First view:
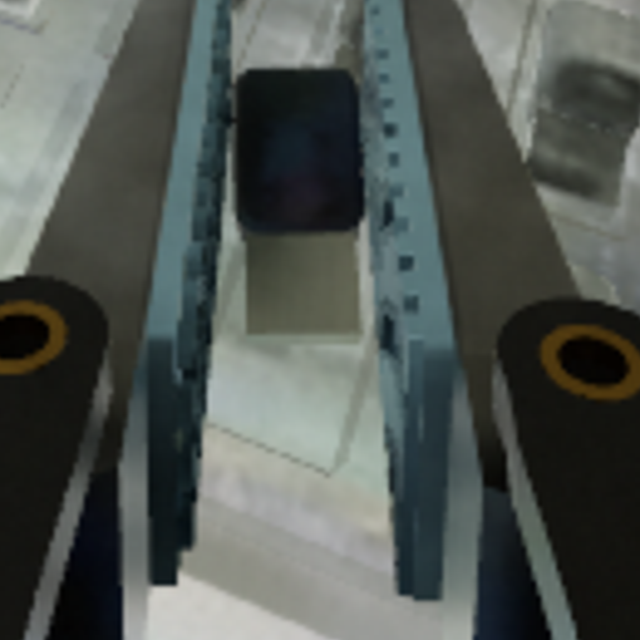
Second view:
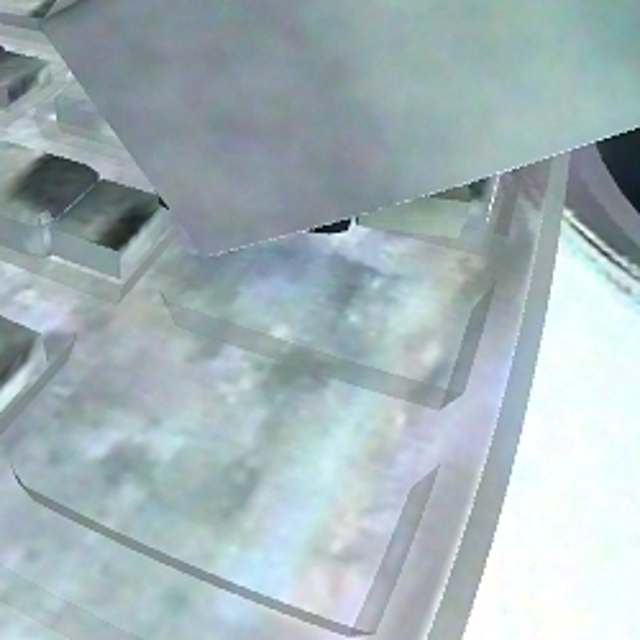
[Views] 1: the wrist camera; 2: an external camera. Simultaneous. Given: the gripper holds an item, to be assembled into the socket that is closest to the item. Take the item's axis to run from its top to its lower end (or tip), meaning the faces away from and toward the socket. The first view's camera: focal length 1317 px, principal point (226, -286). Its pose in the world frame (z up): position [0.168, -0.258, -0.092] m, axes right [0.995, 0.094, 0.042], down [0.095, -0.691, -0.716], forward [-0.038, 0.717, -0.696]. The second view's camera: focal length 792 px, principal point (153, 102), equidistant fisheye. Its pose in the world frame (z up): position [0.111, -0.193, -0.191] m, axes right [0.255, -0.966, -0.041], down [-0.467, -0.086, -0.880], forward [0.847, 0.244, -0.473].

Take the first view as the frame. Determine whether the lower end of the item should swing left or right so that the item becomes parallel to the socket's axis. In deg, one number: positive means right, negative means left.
-3

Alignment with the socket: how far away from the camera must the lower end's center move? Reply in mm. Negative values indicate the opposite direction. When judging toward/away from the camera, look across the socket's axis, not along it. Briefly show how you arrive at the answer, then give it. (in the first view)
The first view: lower end at (298, 210), socket at (304, 296)
The second view: lower end at (306, 190), socket at (332, 287)
Let g be the gap along the axis, d the offset away from the first view's camera, and s the offset to the right in the first view
s ≈ -2.5 mm
In the first view it looks 8.6 mm out along the axis: 0.38 g + 0.92 d + 0.02 s = 8.6
In the second view it looks 9.3 mm out along the axis: 0.75 g + 0.08 d + 0.65 s = 9.3
Solving: g = 14.2 mm, d = 3.5 mm
=> -3.5

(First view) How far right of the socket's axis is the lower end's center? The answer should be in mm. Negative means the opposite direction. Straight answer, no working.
-2.5

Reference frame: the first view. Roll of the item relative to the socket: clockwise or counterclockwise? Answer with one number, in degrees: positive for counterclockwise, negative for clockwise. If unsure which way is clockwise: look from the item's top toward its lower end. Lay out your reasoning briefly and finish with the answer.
Across its lower end, its midline runs from (235, 211) to (362, 209)
Matched to the socket, that would run from (238, 189) to (359, 232)
So it's rolled about 20° counterclockwise
=> 20

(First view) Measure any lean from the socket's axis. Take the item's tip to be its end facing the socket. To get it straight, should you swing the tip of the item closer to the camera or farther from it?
closer

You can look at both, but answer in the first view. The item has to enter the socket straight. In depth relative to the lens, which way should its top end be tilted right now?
Away from the lens
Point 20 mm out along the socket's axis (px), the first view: (319, 220)
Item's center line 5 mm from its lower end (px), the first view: (298, 194)
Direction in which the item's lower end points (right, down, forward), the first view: [0.04, 0.64, 0.77]
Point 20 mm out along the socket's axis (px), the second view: (350, 131)
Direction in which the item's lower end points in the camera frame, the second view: [-0.05, 0.83, 0.56]
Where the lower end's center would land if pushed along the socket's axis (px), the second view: (297, 295)
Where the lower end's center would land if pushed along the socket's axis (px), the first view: (289, 263)

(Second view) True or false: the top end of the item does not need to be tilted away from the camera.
False
